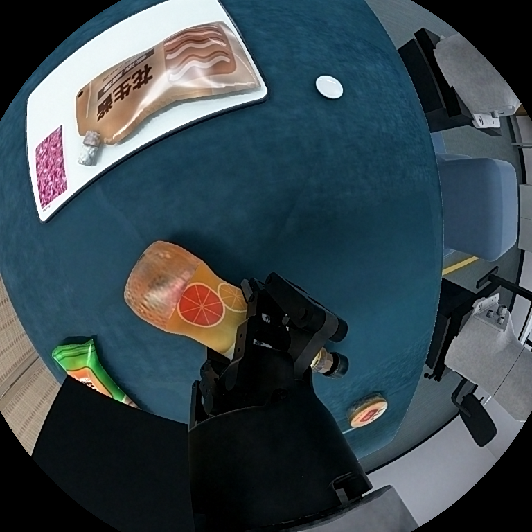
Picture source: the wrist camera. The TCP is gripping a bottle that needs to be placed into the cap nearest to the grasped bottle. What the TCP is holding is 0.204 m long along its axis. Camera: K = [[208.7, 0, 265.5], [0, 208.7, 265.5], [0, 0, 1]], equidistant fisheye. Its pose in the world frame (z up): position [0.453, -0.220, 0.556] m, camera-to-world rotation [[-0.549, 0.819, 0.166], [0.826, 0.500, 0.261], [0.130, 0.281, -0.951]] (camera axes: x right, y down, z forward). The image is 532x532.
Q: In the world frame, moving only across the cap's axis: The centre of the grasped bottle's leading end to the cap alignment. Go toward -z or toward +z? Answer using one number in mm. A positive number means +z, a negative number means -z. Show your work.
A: Move toward the bottom of the picture ≈ -0.8 mm, along [0.88, 0.00, 0.48]
Move away from the viewer ≈ -1.9 mm, along [0.48, 0.00, -0.88]
z: -0.8 × 0.48 + -1.9 × -0.88 = 1.3 mm
=> 1.3
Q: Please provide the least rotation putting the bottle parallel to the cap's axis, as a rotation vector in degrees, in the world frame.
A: [0, 0, 0]
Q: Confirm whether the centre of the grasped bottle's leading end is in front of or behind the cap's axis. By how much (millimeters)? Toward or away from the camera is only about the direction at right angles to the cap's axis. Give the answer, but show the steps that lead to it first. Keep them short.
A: Leading end at (325, 362), cap at (329, 363)
Gap along the axis ≈ 4.7 mm
Pushed straight in, it lands at (328, 363)
Its miss has a component of 1.2 px away from the viewer
Scale that way ≈ 0.6 px/mm
Offset = 1.2 / 0.6 = 2.0 mm
=> 2.0 mm behind
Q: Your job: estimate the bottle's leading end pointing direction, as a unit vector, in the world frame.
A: [0.00, 1.00, 0.00]
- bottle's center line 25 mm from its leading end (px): (308, 356)
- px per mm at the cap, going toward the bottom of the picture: 0.9
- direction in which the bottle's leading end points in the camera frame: [0.82, 0.50, 0.26]
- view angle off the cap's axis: 47°
